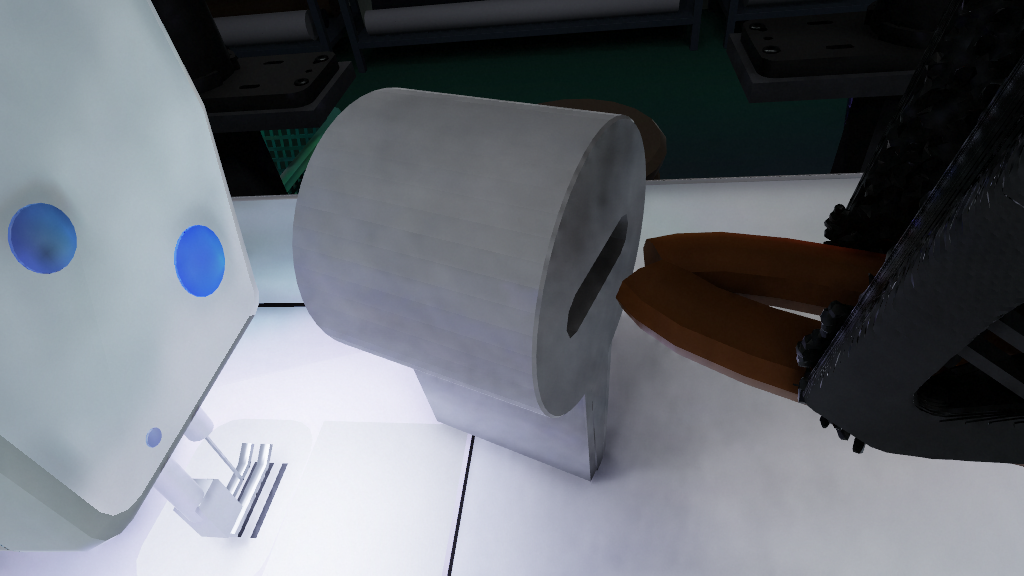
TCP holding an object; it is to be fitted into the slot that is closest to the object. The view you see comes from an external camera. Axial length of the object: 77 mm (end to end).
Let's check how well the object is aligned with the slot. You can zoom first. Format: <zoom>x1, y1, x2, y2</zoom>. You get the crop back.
<zoom>420, 80, 800, 460</zoom>
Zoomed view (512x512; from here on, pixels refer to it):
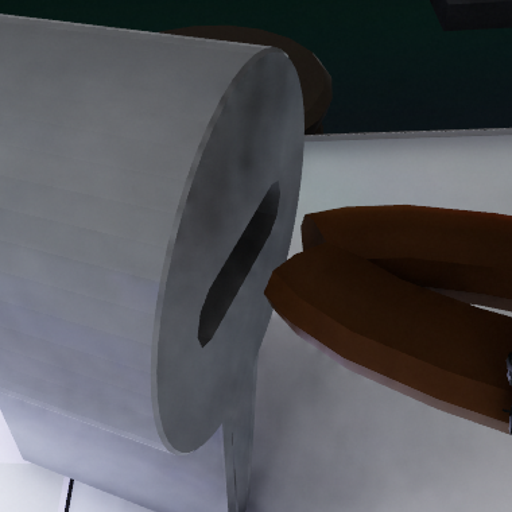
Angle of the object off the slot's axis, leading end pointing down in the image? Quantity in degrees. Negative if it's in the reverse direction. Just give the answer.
-1
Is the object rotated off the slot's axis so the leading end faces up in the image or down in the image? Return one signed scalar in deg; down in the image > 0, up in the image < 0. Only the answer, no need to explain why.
-1
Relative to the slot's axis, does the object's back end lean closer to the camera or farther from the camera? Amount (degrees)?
1 degree closer
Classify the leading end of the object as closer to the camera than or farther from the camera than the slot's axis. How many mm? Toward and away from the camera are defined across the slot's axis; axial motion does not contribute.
9.0 mm closer
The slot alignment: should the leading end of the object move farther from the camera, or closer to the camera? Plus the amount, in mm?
9.0 mm farther
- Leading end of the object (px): [282, 258]
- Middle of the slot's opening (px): [242, 258]
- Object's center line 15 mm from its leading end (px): [386, 284]
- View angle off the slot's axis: 75 degrees
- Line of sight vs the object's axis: 76 degrees
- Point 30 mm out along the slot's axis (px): [436, 304]
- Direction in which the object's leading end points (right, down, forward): [-0.88, -0.25, 0.42]
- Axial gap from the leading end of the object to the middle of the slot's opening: 8.4 mm
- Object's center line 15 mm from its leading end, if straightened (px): [387, 282]
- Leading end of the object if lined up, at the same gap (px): [292, 270]
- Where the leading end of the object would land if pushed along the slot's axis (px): [229, 246]
